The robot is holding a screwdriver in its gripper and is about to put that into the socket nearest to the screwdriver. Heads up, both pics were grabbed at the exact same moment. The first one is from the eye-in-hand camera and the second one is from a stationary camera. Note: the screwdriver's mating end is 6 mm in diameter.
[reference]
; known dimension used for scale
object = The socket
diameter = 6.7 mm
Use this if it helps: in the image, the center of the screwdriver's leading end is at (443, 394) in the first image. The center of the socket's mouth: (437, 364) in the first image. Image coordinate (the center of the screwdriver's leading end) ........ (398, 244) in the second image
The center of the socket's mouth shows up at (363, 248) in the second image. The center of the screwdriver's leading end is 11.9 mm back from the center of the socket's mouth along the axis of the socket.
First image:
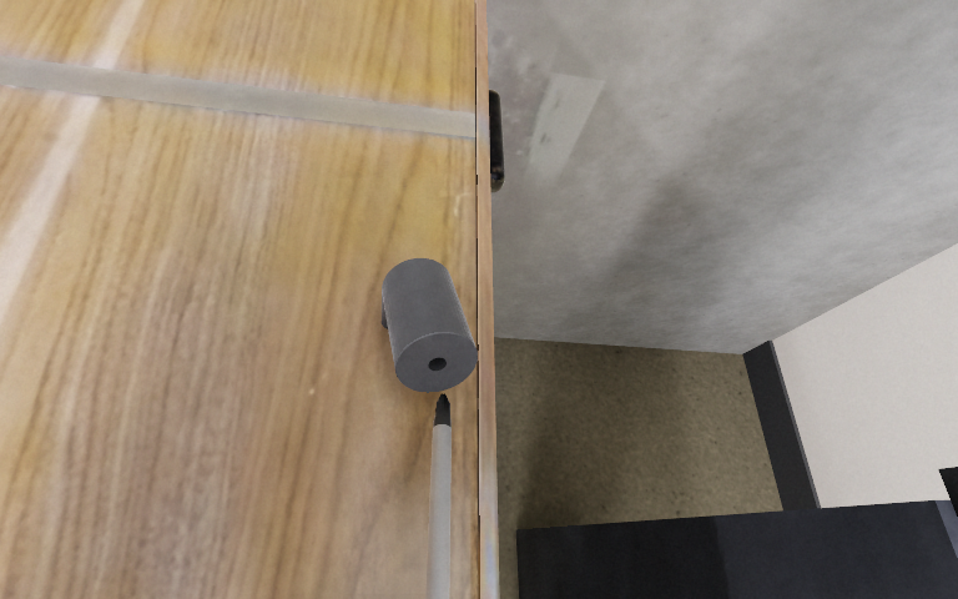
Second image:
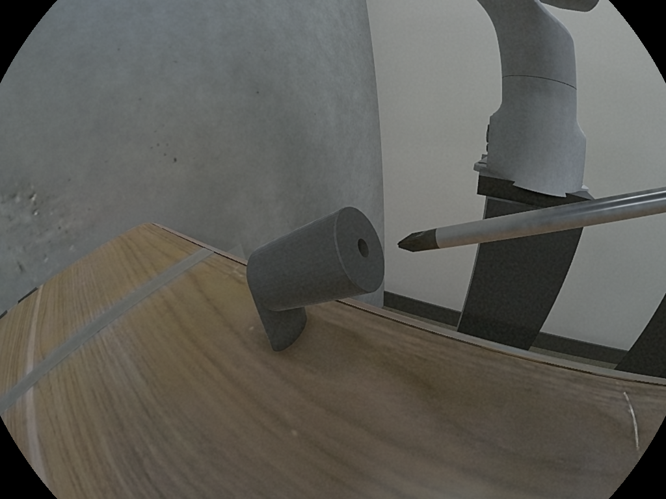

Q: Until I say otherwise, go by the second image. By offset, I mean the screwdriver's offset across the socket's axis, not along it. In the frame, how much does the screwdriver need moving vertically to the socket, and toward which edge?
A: 2.5 mm, toward the top edge
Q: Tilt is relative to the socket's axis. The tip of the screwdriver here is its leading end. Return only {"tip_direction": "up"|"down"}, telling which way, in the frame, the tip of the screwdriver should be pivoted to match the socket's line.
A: {"tip_direction": "down"}
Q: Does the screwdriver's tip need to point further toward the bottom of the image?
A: Yes
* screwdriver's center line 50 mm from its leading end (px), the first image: (438, 545)
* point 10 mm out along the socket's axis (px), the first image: (442, 385)
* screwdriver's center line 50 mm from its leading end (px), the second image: (564, 217)
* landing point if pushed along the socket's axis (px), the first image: (436, 369)
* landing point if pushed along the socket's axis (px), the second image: (366, 254)
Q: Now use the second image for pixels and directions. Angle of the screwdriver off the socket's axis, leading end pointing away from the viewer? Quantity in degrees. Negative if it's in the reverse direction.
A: 10
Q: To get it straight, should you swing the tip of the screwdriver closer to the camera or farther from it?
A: closer
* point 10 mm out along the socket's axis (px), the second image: (389, 239)
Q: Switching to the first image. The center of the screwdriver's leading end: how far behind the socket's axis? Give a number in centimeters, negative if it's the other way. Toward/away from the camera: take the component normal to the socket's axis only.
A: 0.26
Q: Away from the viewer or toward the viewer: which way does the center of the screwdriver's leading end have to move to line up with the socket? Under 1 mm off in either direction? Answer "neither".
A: toward
